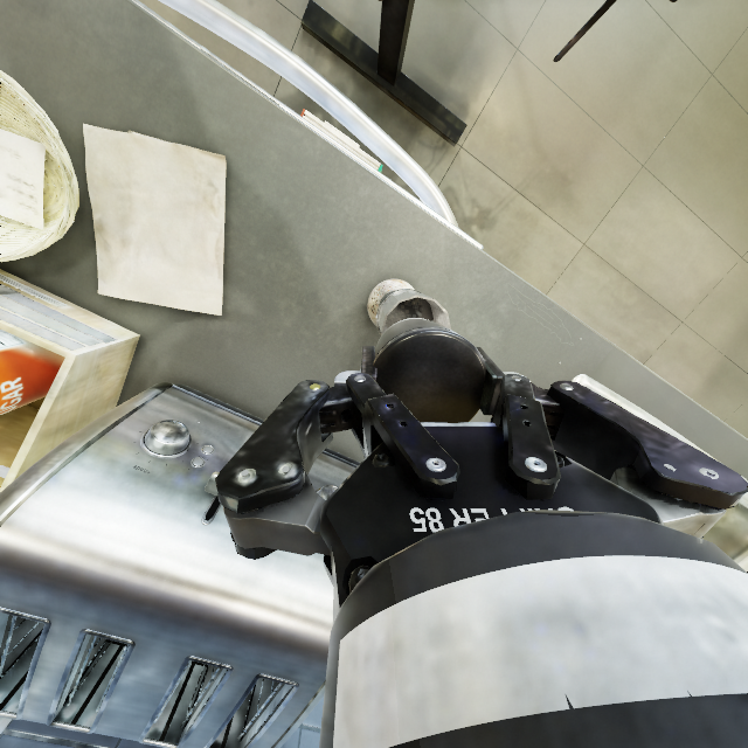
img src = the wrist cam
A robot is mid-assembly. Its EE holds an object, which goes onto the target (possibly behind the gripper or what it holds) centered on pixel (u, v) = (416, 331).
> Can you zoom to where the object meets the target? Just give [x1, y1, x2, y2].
[340, 250, 530, 440]
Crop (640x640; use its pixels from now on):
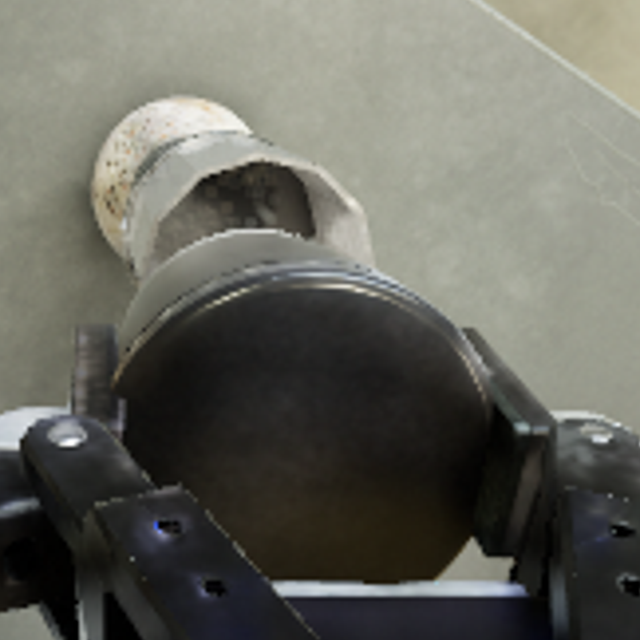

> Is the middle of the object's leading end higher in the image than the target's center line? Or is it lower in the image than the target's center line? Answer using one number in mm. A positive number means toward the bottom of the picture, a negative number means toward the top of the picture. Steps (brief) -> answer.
Leading end at (247, 358), target at (258, 274)
Gap along the axis ≈ 21.1 mm
Pushed straight on, it lands at (230, 330)
Its miss has a component of 55.6 px toward the bottom of the picture
Scale that way ≈ 4.66 px/mm
Offset = 55.6 / 4.66 = 11.9 mm
=> 11.9

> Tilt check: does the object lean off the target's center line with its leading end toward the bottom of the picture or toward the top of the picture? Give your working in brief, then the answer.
Leading end at (247, 358)
50 mm back along its center line: (293, 468)
If it were straight, that would be at (306, 457)
The difference has a component of 11.4 px toward the bottom of the picture
At about 6.37 px/mm, that's 11.4 / 6.37 = 1.8 mm
Its tail end leans asin(1.8 / 50) = 2° that way, so its leading end points toward the top of the picture
=> Up

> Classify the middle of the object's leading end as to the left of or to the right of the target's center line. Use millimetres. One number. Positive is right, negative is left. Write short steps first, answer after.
Leading end at (247, 358), target at (258, 274)
Gap along the axis ≈ 21.1 mm
Pushed straight on, it lands at (230, 330)
Its miss has a component of 26.0 px left
Scale that way ≈ 4.72 px/mm
Offset = 26.0 / 4.72 = 5.5 mm
=> -5.5

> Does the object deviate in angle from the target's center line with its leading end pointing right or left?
Right

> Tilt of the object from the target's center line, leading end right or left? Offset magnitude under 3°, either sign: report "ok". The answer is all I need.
ok

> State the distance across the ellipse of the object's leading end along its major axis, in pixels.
264

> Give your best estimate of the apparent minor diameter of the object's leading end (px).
244

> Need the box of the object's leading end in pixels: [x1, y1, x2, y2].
[117, 228, 377, 476]

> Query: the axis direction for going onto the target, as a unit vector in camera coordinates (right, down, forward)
[-0.05, -0.34, 0.94]
